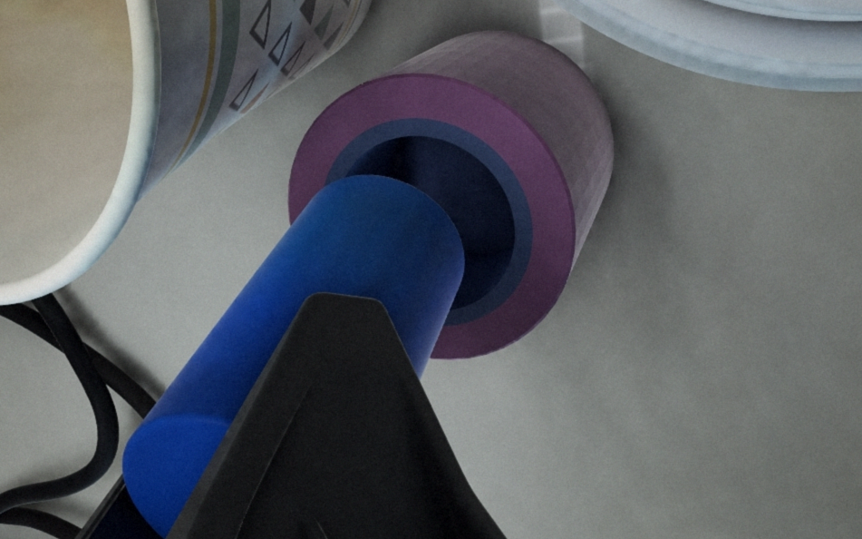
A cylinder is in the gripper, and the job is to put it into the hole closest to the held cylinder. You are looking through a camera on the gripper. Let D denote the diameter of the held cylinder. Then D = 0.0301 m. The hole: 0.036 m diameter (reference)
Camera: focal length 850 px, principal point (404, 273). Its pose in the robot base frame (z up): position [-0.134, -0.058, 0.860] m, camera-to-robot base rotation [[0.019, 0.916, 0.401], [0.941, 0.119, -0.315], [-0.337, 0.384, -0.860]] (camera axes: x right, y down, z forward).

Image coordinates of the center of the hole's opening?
(422, 226)

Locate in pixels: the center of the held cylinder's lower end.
(381, 249)

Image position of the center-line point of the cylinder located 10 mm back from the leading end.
(363, 281)

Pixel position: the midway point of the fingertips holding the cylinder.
(268, 354)

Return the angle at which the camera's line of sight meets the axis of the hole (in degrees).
27.6°

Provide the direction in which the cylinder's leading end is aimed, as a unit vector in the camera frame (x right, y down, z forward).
[0.27, -0.55, 0.79]

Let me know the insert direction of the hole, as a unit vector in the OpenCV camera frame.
[0.34, -0.38, 0.86]

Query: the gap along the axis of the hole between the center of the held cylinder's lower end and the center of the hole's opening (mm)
17 mm

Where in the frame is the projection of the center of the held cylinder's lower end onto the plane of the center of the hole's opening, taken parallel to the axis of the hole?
(413, 217)

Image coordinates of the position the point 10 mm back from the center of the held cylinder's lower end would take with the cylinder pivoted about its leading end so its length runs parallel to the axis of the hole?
(359, 271)

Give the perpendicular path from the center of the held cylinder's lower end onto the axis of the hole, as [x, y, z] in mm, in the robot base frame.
[1.7, 1.8, 0.0]

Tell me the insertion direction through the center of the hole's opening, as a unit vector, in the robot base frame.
[0.00, 0.00, -1.00]

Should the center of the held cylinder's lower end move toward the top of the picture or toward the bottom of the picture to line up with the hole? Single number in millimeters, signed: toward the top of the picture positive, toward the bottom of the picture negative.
-2

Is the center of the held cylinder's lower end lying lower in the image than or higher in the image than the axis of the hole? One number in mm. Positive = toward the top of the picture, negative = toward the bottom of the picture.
2

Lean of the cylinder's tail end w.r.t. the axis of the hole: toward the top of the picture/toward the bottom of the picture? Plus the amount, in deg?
down, 10.1°

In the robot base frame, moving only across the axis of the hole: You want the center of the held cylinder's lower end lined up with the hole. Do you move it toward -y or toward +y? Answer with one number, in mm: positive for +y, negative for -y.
2

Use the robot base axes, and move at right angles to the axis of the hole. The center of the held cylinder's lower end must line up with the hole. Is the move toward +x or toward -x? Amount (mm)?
+x, 2 mm

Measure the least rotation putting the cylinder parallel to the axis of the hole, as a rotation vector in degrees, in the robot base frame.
[3, -10, 0]

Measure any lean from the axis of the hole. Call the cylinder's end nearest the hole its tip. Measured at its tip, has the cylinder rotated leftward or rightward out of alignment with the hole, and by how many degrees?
Leftward, 3.5°
